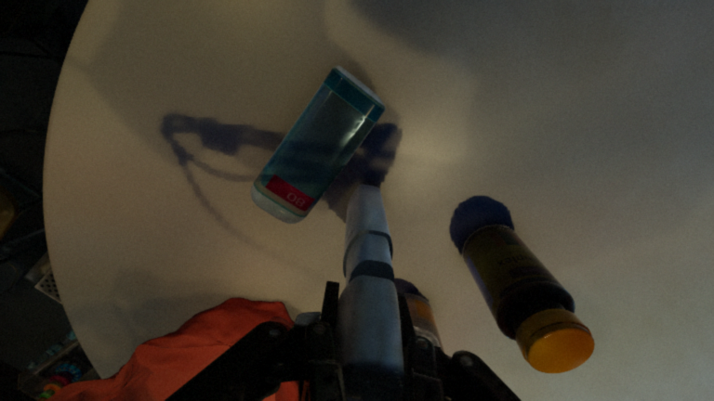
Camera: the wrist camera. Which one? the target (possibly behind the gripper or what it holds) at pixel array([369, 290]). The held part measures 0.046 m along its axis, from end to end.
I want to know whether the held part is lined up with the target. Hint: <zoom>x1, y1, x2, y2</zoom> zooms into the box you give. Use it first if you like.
<zoom>260, 171, 490, 401</zoom>
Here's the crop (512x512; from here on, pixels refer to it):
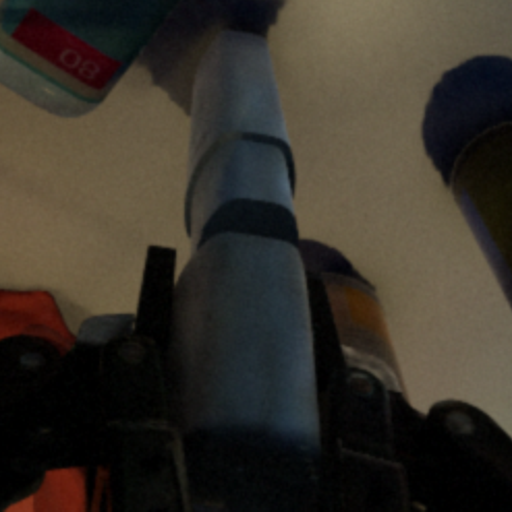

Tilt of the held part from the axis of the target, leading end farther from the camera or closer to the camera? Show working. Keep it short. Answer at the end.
If it were straight, the held part would be seen about 44° from end-on
It's seen about 49° from end-on
Its back end leans 49 - 44 = 5° farther from the camera, so its leading end points closer to the camera
=> closer

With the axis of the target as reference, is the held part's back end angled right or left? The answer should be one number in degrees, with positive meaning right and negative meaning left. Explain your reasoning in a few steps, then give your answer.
Leading end at x=236, y=304
30 mm back along its center line: x=234, y=426
If it were straight, that would be at x=240, y=417
The difference has a component of 7.0 px left
At about 5.11 px/mm, that's 7.0 / 5.11 = 1.4 mm
Its back end leans asin(1.4 / 30) = 3° that way, so its leading end points right
=> -3
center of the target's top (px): x=242, y=265
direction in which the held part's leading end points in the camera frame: [0.04, -0.50, 0.86]
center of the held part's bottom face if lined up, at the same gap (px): x=244, y=299
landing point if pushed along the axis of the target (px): x=234, y=270
